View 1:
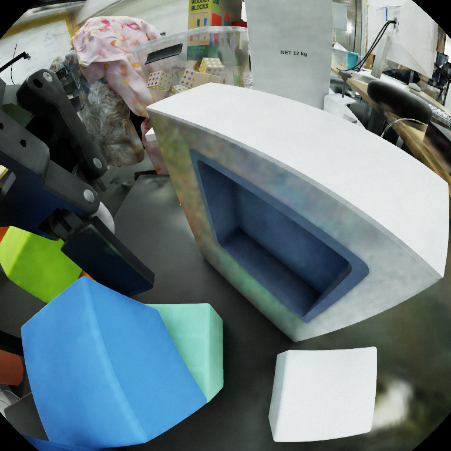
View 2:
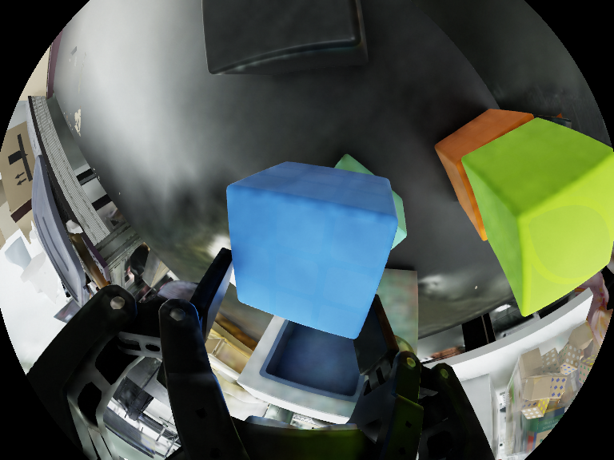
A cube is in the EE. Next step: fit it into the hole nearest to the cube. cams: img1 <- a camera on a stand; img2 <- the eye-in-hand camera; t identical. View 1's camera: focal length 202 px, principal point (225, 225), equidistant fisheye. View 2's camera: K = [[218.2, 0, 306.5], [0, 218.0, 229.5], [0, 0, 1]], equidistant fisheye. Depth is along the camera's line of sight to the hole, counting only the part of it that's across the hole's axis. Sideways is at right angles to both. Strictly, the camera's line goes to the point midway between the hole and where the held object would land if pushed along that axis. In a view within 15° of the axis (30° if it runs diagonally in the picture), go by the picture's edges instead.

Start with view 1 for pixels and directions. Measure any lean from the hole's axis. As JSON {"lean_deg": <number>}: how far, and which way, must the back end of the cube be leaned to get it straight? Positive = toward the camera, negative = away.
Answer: {"lean_deg": 10}

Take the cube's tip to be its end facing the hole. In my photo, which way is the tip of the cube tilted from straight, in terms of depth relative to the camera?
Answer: Toward the camera

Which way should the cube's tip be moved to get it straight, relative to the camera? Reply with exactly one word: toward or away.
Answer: away

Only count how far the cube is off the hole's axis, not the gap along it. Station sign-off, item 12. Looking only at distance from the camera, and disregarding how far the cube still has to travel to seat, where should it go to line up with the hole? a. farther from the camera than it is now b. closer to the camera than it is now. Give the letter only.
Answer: b

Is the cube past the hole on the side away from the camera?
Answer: Yes

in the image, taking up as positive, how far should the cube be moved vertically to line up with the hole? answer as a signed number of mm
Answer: +3.5 mm

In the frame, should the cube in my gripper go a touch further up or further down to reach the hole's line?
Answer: up

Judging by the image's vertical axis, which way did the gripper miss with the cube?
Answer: Down

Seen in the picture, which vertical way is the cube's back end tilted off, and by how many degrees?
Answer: Up, 8°
